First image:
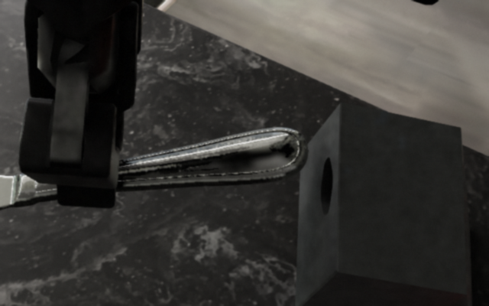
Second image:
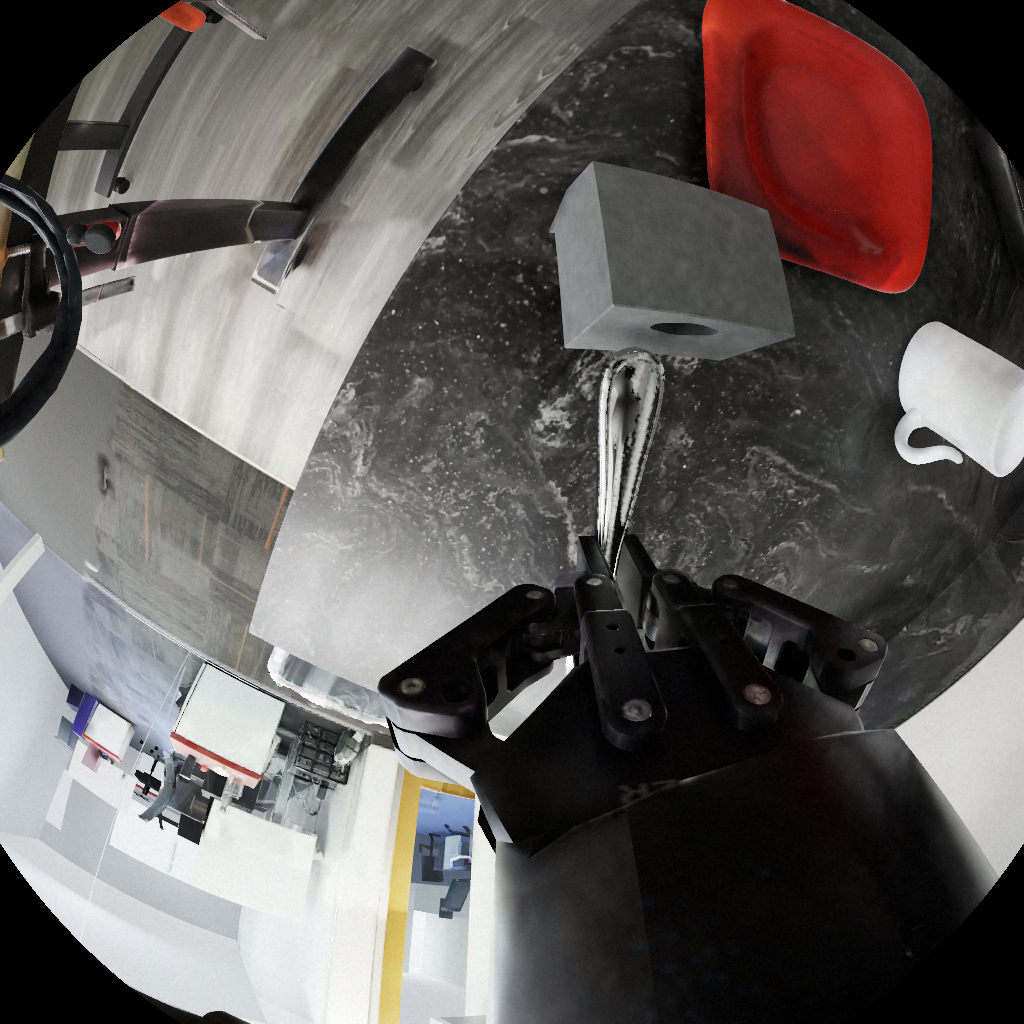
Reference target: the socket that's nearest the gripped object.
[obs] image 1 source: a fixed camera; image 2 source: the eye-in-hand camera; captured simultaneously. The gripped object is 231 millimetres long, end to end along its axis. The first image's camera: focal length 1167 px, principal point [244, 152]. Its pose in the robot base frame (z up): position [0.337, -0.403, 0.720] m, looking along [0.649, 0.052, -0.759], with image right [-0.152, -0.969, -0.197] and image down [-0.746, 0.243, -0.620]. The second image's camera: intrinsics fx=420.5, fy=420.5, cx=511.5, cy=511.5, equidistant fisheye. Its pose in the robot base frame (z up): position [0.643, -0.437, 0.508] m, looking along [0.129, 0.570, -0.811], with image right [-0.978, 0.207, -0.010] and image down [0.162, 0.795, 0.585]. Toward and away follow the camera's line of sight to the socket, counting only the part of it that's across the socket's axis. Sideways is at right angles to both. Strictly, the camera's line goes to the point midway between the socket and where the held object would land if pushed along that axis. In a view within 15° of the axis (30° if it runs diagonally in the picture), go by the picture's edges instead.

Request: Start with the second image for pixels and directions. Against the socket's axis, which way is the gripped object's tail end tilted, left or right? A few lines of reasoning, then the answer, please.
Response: Leading end at [635, 347]
50 mm back along its center line: [618, 486]
If it were straight, that would be at [644, 518]
The difference has a component of 31.9 px left
At about 3.06 px/mm, that's 31.9 / 3.06 = 10.4 mm
Its tail end leans asin(10.4 / 50) = 12° that way, so its leading end points right
=> left
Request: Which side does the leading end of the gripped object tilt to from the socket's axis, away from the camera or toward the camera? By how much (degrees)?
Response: toward, 30°
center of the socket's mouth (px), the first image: [326, 186]
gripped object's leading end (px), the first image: [307, 149]
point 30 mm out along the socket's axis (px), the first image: [248, 171]
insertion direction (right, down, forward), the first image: [0.95, 0.19, 0.24]
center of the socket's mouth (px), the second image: [685, 329]
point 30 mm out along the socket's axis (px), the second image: [693, 426]
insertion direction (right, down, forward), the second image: [-0.05, -0.99, -0.11]
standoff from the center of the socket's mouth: 6.4 mm
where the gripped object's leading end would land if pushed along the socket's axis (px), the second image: [633, 327]
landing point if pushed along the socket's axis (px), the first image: [323, 152]
